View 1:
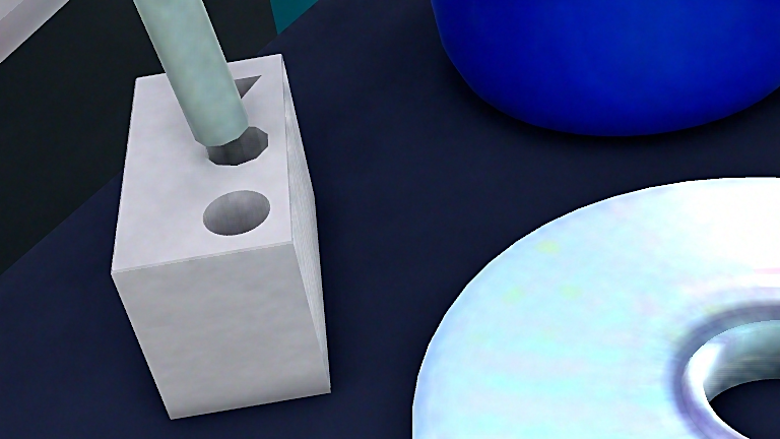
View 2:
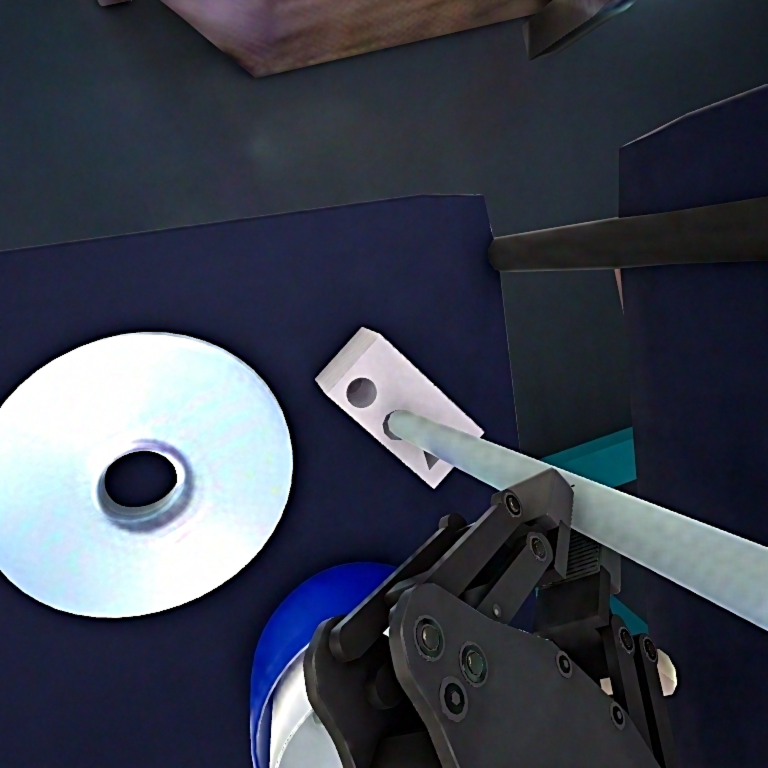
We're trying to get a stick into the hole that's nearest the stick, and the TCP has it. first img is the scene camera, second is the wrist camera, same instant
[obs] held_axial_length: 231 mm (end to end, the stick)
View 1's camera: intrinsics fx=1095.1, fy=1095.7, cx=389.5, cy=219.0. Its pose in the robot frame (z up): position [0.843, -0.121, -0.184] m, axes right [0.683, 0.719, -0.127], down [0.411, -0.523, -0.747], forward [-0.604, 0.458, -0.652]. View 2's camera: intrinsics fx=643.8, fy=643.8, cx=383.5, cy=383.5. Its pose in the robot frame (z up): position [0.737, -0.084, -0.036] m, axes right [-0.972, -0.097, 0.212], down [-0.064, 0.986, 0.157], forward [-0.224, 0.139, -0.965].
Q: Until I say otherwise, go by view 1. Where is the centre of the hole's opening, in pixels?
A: [236, 145]

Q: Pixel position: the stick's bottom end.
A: [222, 128]

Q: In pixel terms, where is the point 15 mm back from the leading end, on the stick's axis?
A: [199, 74]

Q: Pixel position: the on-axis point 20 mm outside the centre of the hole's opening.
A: [216, 73]

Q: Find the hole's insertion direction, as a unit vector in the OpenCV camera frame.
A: [0.13, 0.75, 0.65]

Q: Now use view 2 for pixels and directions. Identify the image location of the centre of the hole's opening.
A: [397, 425]

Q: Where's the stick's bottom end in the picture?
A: [400, 422]

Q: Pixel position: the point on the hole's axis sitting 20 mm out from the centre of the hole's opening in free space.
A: [408, 434]

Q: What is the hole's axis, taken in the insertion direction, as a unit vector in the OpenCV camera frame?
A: [-0.21, -0.16, 0.96]

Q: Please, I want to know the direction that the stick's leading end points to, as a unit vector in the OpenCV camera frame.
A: [-0.29, -0.08, 0.95]

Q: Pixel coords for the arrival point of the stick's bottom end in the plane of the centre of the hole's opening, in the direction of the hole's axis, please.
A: [397, 419]

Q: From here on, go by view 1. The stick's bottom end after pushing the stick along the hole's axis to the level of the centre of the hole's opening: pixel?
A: [228, 151]

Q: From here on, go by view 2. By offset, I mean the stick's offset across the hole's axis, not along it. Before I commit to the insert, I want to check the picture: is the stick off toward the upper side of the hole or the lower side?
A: It's off toward the upper side in the picture.

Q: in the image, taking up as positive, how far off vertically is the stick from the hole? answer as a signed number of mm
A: +3 mm

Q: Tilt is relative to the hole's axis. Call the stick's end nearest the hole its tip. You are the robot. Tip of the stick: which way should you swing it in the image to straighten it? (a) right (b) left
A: a

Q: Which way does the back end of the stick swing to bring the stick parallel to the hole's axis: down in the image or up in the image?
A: Down

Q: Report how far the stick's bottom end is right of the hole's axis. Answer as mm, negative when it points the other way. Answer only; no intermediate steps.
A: 0

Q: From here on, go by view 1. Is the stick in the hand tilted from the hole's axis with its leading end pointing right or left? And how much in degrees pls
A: 6° right

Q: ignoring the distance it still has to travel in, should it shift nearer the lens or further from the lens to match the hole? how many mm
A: further from the lens, 2 mm

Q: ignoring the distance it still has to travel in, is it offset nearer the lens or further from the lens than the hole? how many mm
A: nearer the lens, 2 mm
